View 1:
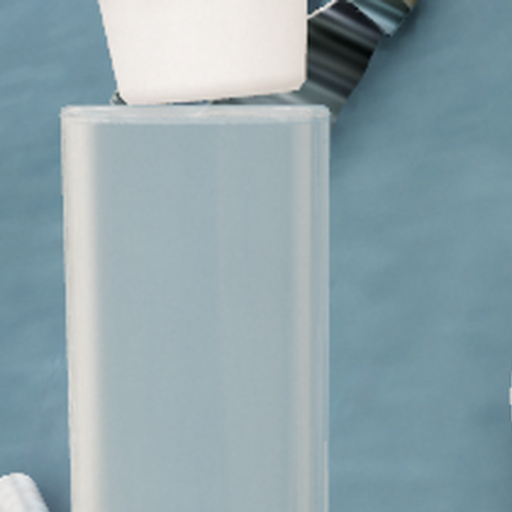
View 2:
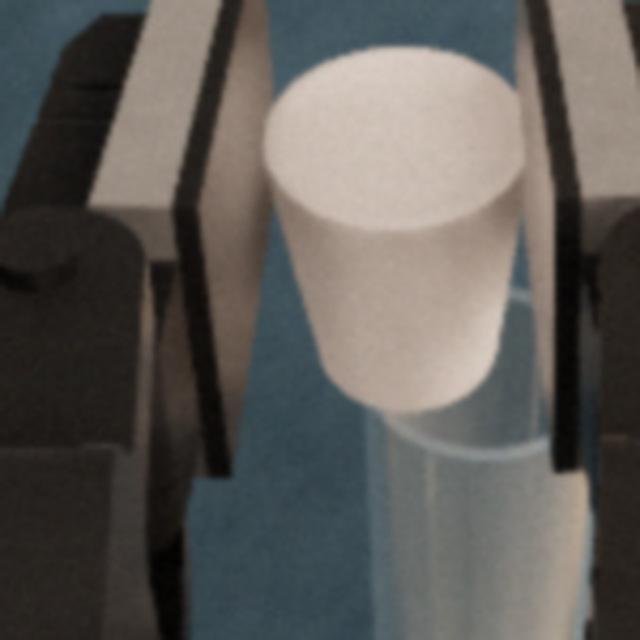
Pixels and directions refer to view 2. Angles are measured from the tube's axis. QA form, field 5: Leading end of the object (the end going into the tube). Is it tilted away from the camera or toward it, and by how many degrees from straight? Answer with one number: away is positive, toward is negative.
5°
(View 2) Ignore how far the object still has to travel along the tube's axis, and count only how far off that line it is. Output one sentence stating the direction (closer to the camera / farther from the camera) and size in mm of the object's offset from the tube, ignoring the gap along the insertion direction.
The object is 1.3 mm farther from the camera.
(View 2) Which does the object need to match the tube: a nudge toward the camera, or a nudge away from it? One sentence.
It needs a nudge toward the camera.
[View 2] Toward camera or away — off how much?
1.3 mm away from the camera.
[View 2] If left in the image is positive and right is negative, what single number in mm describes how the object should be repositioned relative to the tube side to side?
-6.6 mm
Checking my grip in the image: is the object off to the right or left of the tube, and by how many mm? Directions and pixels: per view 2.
Left, 6.6 mm
